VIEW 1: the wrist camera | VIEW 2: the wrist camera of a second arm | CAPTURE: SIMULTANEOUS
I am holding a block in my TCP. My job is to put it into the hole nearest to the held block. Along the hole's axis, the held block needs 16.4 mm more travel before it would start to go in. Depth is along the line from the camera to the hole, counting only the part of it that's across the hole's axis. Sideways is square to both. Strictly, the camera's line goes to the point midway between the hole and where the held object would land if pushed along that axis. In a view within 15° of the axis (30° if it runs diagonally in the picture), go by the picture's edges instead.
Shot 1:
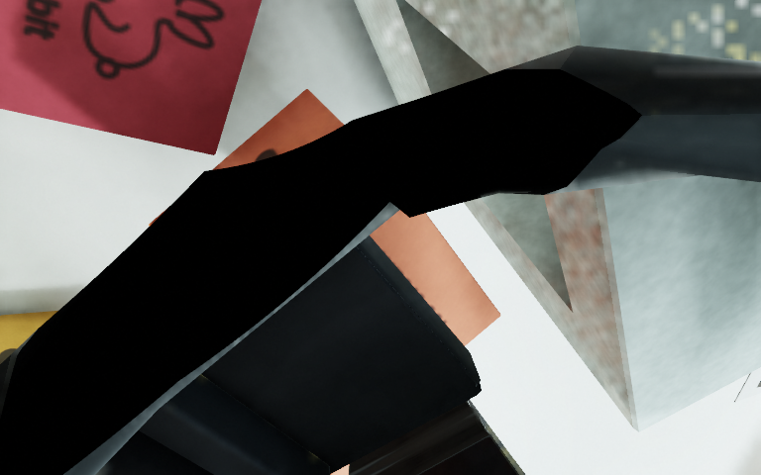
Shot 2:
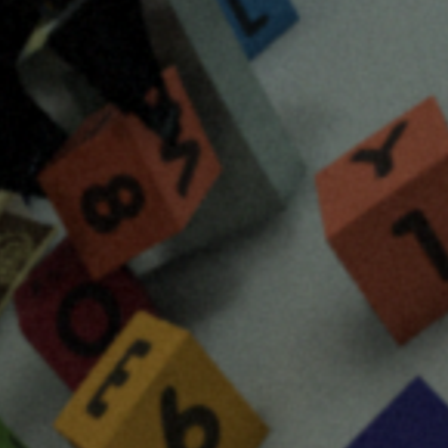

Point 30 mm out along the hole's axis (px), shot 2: (93,146)
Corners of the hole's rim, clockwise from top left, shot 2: (59,76), (137,30), (192,126), (115,166)
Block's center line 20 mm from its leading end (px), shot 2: (135,166)
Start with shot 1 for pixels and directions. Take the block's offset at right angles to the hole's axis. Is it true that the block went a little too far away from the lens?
Yes
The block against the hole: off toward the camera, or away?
away
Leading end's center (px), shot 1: (403,200)
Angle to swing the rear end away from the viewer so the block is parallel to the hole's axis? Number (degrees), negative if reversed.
1
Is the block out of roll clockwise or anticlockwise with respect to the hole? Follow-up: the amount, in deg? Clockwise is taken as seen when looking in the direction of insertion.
0°
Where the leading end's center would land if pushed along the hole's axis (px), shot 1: (466,166)
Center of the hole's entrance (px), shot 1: (481,148)
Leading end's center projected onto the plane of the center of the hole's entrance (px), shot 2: (169,119)
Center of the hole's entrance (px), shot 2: (124,101)
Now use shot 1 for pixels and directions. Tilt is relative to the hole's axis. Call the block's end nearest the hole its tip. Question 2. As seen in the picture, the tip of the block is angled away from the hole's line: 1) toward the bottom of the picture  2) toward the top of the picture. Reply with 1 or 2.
2
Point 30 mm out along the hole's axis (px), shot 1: (342,225)
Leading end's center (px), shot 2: (153,143)
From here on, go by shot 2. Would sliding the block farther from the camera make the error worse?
No
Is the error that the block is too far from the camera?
No
